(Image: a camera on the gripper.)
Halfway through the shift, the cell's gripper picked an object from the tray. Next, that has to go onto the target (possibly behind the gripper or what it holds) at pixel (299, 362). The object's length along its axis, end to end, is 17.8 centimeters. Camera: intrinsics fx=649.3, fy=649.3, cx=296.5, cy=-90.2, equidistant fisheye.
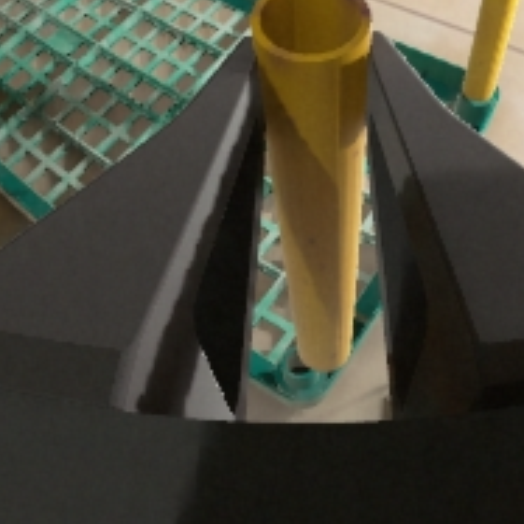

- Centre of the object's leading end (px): (324, 348)
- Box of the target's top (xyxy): [281, 345, 318, 378]
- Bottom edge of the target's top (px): (299, 378)
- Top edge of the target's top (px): (299, 345)
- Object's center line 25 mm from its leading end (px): (323, 329)
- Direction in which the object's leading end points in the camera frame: [0.04, 0.82, 0.57]

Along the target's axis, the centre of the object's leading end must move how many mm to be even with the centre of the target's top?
Unclear from this far: probably 19 to 50 mm. A closer look would settle it.
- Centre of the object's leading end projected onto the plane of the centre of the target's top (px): (323, 369)

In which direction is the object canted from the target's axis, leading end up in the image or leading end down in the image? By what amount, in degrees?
0 degrees

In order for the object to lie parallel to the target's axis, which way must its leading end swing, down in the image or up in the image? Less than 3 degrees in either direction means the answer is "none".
none

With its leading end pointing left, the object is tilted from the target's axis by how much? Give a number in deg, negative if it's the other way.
-1

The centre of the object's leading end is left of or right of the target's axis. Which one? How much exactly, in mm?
9.9 mm right

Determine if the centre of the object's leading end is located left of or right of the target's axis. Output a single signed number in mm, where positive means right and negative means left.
+9.9
